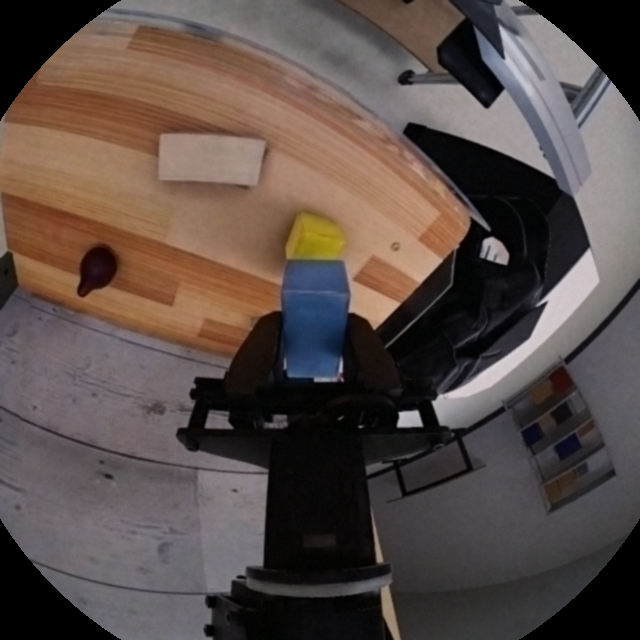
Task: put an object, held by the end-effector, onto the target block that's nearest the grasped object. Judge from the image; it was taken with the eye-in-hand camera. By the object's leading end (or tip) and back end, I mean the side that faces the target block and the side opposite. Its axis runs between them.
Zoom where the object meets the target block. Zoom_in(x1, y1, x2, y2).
zoom_in(230, 190, 410, 370)
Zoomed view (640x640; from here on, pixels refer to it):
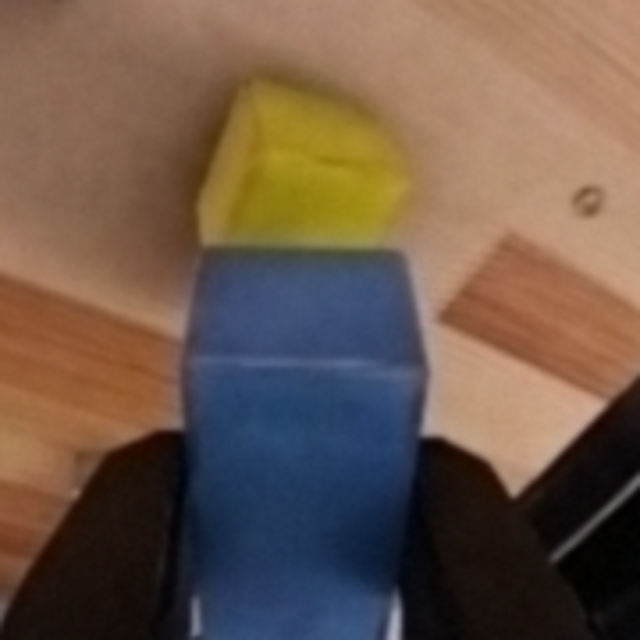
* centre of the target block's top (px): x=309, y=233
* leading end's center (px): x=297, y=410
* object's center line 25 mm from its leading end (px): x=298, y=525
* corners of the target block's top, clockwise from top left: x=262, y=137, x=418, y=183, x=350, y=316, x=204, y=283
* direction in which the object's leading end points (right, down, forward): [-0.03, -0.68, 0.73]
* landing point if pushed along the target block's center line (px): x=271, y=290
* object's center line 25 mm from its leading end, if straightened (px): x=323, y=532

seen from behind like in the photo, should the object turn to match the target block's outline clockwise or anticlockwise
clockwise

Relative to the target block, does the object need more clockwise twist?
Yes.

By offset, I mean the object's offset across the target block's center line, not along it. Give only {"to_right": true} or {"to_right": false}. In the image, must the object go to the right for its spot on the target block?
{"to_right": true}

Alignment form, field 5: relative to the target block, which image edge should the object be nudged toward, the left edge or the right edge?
Right edge

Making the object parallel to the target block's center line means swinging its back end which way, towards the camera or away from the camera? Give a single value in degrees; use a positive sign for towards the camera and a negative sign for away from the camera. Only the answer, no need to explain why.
-5

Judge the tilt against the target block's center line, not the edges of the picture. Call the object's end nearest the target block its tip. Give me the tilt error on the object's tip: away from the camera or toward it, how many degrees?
Away from the camera, 5°

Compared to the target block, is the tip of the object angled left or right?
Right.

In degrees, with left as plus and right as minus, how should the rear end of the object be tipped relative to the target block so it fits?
-7°

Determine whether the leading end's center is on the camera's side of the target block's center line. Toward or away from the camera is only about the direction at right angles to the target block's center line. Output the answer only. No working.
no

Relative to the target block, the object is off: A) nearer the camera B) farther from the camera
B
